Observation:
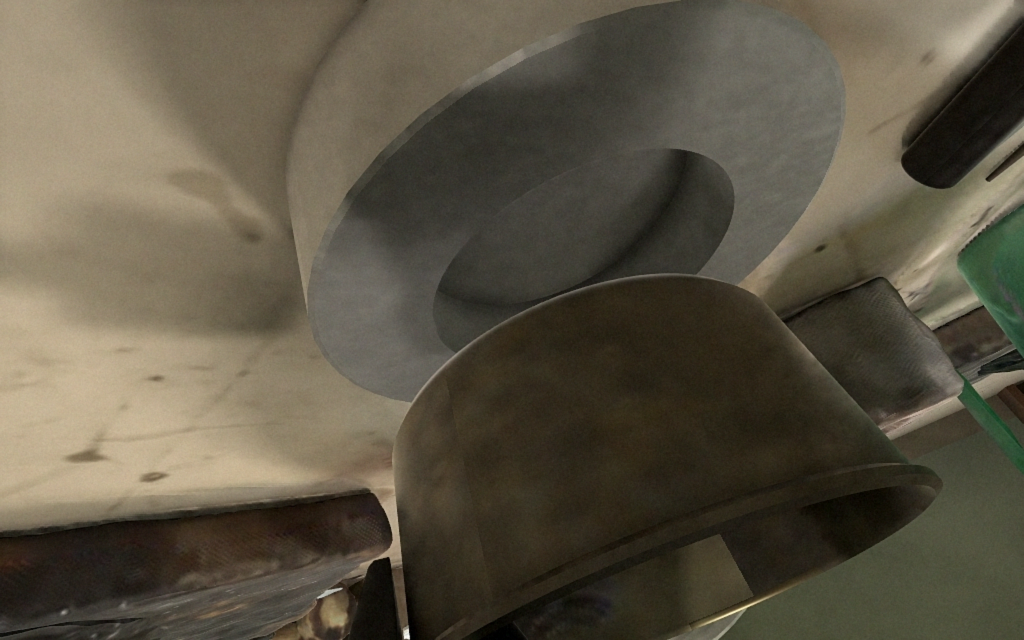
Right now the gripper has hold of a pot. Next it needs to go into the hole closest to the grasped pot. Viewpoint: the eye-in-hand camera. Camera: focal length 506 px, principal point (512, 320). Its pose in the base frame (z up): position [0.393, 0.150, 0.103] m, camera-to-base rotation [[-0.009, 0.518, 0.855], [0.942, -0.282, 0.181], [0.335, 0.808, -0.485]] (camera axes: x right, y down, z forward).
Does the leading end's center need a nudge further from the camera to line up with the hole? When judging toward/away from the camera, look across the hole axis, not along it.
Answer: Yes

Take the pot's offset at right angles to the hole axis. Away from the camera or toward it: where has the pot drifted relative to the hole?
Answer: Toward it

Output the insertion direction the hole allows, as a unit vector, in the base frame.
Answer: [0.00, 0.00, -1.00]

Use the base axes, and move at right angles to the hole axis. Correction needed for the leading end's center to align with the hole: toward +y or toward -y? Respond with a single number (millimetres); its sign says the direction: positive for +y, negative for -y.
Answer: 16.8

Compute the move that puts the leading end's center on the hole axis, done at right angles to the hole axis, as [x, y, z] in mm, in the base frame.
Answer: [7.4, 16.8, 0.0]

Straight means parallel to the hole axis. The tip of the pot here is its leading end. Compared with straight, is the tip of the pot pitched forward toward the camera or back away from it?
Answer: The tip is pitched back away from the camera.

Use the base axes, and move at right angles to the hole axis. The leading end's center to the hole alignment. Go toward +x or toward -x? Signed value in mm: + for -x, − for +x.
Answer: -7.4

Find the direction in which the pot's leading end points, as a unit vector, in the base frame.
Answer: [0.17, 0.06, -0.98]

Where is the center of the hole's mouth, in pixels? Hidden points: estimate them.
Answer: (586, 279)

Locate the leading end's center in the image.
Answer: (585, 409)

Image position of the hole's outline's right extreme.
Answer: (734, 206)

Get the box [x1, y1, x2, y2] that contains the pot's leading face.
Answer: [397, 267, 759, 497]

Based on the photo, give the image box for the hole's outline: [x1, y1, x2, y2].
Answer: [432, 148, 734, 363]

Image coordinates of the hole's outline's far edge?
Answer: (608, 337)

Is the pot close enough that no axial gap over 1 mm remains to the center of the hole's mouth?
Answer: No

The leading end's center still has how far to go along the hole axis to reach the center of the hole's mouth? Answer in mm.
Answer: 34.9 mm

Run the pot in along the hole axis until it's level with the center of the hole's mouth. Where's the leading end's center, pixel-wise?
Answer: (526, 280)
